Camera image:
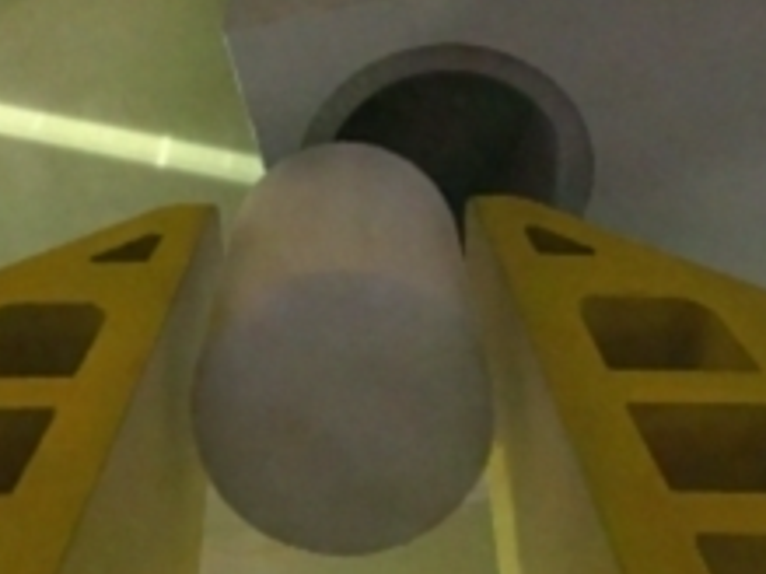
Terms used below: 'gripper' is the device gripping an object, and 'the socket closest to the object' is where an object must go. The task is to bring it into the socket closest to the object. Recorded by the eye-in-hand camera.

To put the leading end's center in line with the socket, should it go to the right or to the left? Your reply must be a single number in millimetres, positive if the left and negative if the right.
-11

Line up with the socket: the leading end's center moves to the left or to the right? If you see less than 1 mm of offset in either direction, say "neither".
Right

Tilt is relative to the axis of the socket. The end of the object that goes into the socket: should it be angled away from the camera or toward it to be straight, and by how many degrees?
Toward the camera, 13°

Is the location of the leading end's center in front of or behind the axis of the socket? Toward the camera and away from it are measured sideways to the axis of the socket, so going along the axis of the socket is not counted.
Behind
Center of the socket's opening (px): (445, 178)
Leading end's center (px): (343, 254)
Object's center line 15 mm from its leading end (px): (343, 336)
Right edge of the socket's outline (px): (566, 166)
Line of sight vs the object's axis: 27 degrees
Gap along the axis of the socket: 3 mm
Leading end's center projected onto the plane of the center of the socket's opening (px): (343, 234)
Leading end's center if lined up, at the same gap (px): (449, 196)
